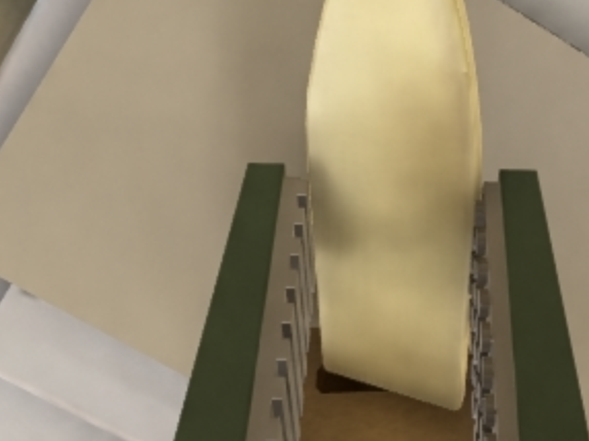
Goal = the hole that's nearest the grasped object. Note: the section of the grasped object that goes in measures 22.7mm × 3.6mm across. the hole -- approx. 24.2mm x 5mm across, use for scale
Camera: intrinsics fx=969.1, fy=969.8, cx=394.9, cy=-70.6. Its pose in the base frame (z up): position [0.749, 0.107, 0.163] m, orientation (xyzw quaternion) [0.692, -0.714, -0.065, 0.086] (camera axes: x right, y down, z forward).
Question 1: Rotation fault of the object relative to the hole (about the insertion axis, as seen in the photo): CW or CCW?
CW

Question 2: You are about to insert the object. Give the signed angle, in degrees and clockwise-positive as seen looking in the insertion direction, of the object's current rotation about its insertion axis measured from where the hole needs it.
+20°

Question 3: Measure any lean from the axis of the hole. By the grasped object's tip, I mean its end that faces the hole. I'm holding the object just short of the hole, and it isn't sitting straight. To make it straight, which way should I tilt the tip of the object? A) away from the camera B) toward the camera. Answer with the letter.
B

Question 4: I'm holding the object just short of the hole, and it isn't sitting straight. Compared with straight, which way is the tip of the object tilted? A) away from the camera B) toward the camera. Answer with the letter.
A

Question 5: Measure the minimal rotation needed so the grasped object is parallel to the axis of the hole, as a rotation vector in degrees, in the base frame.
[0, 4, 1]

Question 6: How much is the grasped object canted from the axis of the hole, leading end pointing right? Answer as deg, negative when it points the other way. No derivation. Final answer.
-1

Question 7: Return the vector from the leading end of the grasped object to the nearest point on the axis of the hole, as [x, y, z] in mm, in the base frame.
[0.5, 0.0, -1.5]

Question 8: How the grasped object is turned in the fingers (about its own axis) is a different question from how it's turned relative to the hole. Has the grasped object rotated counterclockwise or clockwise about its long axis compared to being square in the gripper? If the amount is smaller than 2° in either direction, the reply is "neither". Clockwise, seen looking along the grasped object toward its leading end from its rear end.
Clockwise

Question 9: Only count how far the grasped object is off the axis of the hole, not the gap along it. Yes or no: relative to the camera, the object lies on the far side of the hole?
No

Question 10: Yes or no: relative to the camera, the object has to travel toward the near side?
No
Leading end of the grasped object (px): (392, 383)
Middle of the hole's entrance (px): (392, 376)
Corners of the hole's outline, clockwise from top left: (316, 365), (467, 359), (470, 387), (315, 393)
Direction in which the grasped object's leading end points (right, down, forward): [0.00, 0.83, 0.56]
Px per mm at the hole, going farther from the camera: 5.7

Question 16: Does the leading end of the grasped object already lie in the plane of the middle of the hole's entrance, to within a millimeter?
Yes
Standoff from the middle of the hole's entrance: 1 mm
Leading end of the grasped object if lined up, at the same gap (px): (392, 374)
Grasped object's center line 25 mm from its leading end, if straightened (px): (389, 274)
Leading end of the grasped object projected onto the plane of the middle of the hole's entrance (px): (392, 385)
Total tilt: 4°
